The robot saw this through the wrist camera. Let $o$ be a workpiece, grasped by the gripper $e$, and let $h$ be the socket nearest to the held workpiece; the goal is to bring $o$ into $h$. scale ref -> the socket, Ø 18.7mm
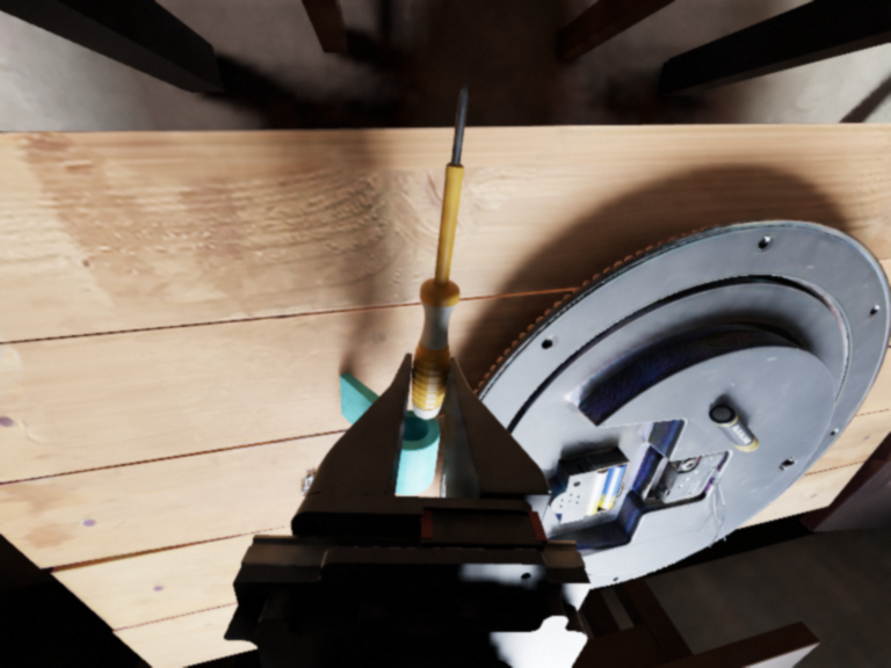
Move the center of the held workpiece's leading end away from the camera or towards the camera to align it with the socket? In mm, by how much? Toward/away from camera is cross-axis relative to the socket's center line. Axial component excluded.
4 mm towards

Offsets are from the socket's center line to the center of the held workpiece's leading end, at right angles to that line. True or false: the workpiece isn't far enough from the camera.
False

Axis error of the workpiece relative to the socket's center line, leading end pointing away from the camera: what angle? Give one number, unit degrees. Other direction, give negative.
10

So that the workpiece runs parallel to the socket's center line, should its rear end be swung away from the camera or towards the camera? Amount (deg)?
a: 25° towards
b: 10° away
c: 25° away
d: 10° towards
b

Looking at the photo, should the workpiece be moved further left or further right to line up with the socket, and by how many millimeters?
Further left, 7 mm

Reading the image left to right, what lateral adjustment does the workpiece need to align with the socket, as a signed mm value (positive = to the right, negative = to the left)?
-7 mm
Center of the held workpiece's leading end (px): (425, 411)
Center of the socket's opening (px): (411, 428)
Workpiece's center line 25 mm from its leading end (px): (429, 377)
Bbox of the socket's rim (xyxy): [394, 416, 428, 441]
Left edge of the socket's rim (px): (394, 427)
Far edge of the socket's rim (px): (413, 416)
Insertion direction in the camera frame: [-0.11, 0.90, 0.43]
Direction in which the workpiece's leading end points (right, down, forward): [-0.12, 0.81, 0.58]
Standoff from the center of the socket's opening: 9 mm
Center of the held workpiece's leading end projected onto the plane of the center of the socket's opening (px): (424, 424)
